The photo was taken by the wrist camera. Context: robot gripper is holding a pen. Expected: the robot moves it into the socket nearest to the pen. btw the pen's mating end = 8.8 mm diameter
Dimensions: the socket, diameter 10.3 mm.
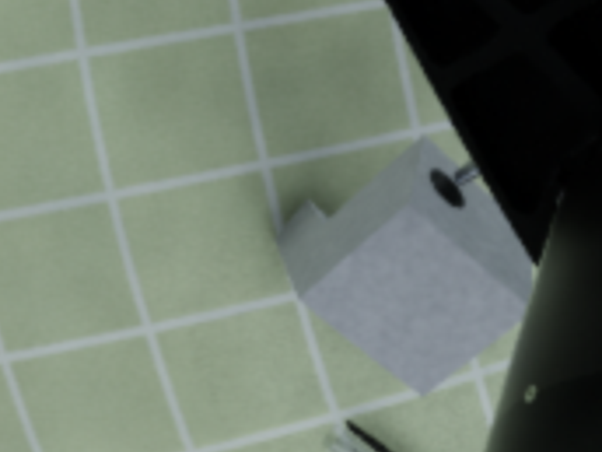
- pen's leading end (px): [457, 179]
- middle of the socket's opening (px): [447, 188]
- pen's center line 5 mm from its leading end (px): [472, 169]
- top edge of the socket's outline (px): [432, 171]
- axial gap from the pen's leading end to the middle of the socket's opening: 3.6 mm
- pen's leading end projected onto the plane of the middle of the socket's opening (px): [447, 189]

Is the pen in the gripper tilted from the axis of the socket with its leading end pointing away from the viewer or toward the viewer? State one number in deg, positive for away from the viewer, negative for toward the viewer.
8
